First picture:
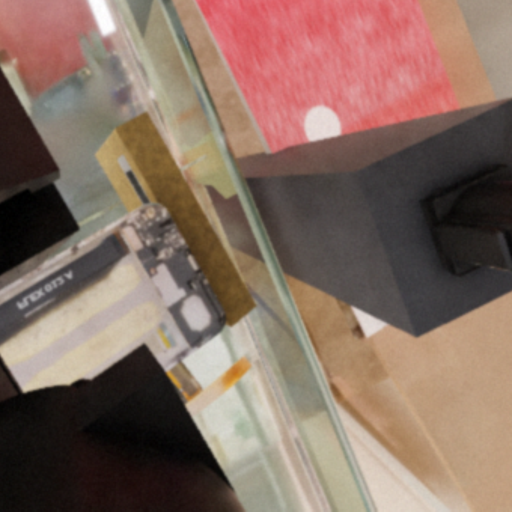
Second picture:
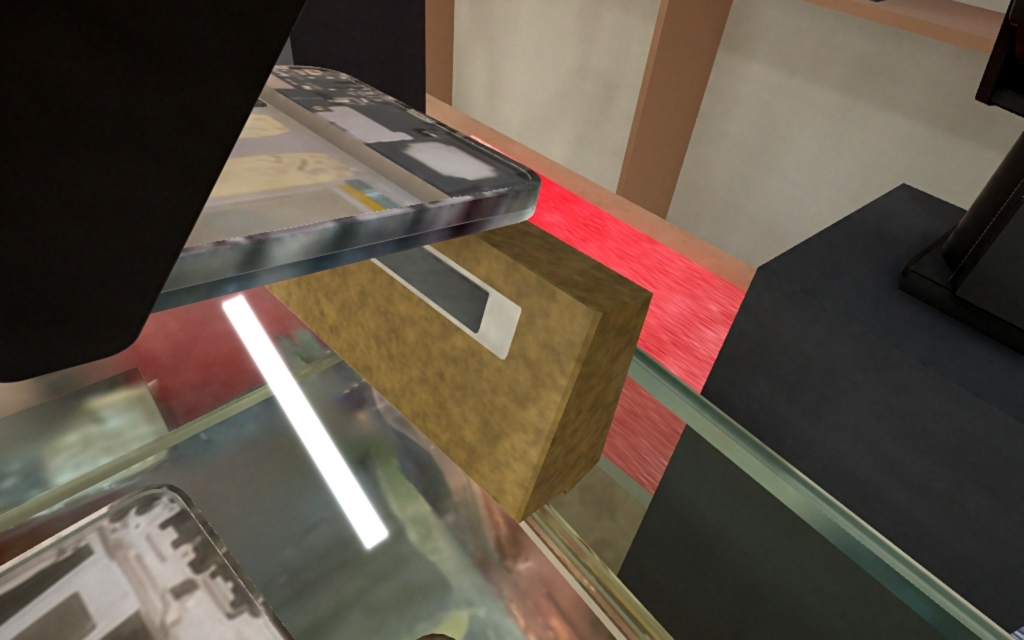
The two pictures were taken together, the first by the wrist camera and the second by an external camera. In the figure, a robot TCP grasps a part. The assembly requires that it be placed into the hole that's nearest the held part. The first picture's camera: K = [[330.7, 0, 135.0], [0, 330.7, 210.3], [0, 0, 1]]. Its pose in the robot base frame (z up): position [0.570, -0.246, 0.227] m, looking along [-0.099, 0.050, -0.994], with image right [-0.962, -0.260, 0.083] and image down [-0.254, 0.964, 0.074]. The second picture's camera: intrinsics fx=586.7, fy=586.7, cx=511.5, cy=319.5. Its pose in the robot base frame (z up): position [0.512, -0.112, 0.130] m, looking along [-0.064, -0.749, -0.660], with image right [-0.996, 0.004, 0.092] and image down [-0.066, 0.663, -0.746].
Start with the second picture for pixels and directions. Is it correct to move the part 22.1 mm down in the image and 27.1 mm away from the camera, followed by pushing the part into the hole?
Not yet. Swing the part's tail end 4.2 deg up in the image and 2.7 deg toward the camera, pivoting on its leading end. Then make that move, and push it straight in.

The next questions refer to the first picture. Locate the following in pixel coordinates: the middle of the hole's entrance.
(161, 228)

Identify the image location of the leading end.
(194, 260)

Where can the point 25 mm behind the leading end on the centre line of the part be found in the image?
(149, 290)

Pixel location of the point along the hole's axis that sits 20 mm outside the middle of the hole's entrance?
(131, 248)

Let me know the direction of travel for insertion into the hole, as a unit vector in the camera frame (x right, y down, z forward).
[0.81, -0.51, 0.29]

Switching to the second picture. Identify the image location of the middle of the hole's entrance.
(379, 239)

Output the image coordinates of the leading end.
(429, 131)

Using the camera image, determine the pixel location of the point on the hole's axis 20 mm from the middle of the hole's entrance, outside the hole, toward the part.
(304, 250)

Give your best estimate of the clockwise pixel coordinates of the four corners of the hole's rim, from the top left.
(300, 162), (489, 292), (477, 335), (297, 199)

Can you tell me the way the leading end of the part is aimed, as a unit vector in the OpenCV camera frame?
[0.68, -0.28, 0.68]

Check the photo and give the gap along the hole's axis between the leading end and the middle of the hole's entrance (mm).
5.1 mm

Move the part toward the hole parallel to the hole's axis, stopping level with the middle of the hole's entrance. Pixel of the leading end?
(448, 131)

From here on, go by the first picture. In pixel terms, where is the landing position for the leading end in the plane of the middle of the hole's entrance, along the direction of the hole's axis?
(202, 254)
